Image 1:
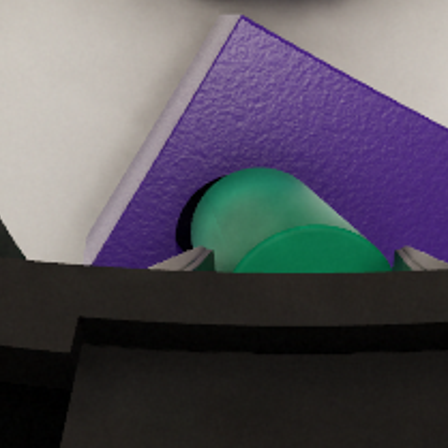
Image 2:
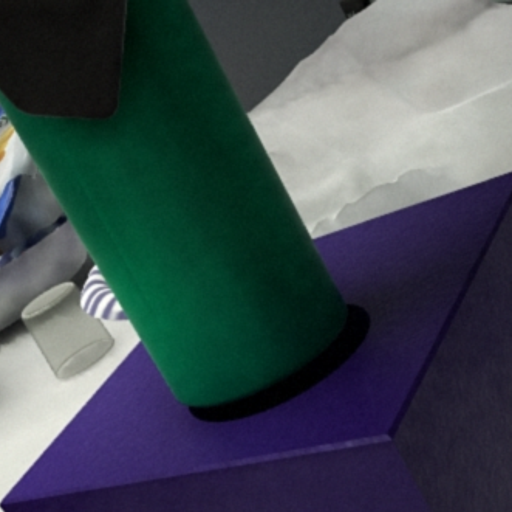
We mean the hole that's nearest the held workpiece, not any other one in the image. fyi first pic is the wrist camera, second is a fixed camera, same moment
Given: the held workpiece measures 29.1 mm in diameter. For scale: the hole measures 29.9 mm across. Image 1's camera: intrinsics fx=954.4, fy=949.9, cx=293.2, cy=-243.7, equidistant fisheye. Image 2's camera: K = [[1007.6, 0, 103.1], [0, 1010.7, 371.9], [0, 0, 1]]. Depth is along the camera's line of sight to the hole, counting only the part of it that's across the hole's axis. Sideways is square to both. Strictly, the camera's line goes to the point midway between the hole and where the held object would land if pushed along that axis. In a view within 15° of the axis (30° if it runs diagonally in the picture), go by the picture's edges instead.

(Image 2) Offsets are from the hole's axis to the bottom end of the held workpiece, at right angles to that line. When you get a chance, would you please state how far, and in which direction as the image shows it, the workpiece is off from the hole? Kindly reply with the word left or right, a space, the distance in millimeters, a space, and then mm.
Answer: left 1.5 mm

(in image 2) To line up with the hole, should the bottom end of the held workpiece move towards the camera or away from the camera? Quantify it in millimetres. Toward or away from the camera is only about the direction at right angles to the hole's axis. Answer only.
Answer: towards, 3.0 mm

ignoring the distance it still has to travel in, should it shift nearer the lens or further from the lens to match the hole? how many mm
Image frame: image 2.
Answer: nearer the lens, 3.0 mm

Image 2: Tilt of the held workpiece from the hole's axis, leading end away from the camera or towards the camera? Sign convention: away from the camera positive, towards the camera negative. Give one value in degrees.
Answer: -1

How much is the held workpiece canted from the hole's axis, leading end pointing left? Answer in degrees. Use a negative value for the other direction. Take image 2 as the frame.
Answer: 1

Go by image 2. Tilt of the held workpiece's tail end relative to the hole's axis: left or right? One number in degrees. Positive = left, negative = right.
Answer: -1
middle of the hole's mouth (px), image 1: [243, 237]
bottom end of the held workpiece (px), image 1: [257, 230]
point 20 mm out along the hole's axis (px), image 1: [256, 259]
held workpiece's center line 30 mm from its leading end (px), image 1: [281, 265]
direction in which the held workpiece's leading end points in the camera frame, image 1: [-0.18, 0.26, 0.95]
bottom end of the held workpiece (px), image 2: [260, 352]
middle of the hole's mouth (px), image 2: [276, 360]
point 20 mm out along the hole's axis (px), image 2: [211, 247]
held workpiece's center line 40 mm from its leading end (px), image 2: [128, 118]
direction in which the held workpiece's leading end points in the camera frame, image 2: [0.50, 0.81, 0.29]
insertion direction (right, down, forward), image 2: [0.51, 0.80, 0.30]
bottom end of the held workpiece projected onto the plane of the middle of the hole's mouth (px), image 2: [263, 359]
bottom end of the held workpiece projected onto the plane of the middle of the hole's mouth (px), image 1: [256, 228]

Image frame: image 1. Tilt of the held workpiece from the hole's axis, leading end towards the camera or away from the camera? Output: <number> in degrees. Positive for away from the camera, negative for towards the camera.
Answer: -1

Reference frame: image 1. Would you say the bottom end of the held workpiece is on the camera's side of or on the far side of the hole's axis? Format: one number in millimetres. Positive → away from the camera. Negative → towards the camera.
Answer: -0.2
